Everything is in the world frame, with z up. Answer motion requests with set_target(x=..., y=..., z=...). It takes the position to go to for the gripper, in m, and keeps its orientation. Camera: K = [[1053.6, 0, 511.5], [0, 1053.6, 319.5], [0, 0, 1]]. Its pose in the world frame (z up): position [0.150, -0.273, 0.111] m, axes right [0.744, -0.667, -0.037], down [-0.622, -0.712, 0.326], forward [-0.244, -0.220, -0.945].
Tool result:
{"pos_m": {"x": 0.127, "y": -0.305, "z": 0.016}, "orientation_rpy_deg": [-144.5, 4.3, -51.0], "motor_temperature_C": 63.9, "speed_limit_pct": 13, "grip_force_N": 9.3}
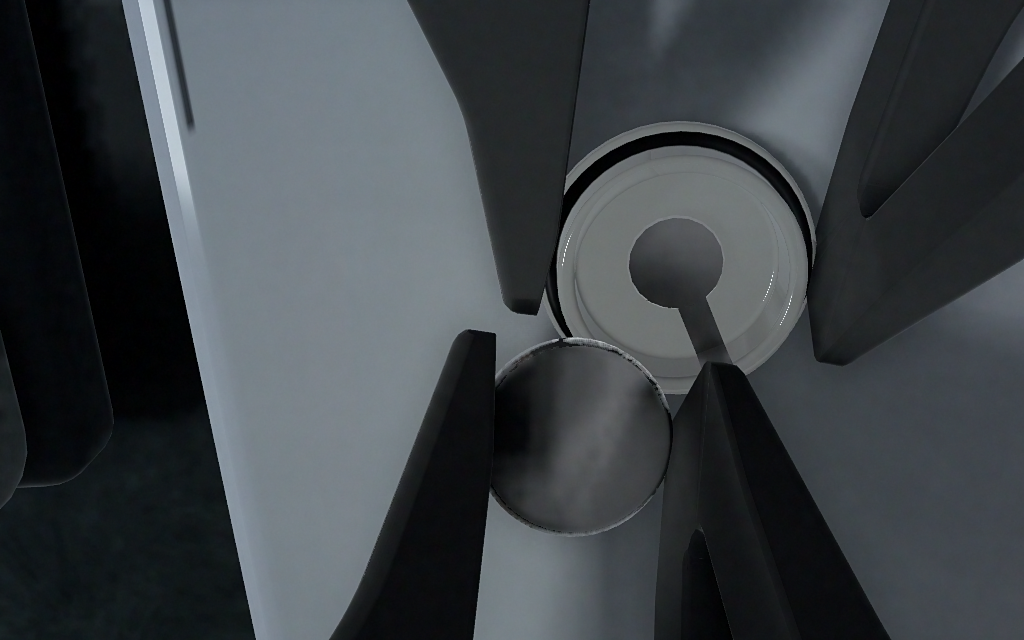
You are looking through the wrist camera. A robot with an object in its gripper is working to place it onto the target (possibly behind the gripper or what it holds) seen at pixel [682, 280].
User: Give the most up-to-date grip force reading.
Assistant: 9.3 N
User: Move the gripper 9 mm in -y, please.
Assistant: set_target(x=0.127, y=-0.314, z=0.016)
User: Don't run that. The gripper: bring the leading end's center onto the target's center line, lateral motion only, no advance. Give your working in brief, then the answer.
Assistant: Now at {"x": 0.127, "y": -0.305, "z": 0.016}
Move by {"x": 0.018, "y": 0.004, "z": 0.000}
x: 0.127 + 0.018 = 0.145
y: -0.305 + 0.004 = -0.301
z: 0.016 + 0.000 = 0.016
=> set_target(x=0.145, y=-0.301, z=0.016)
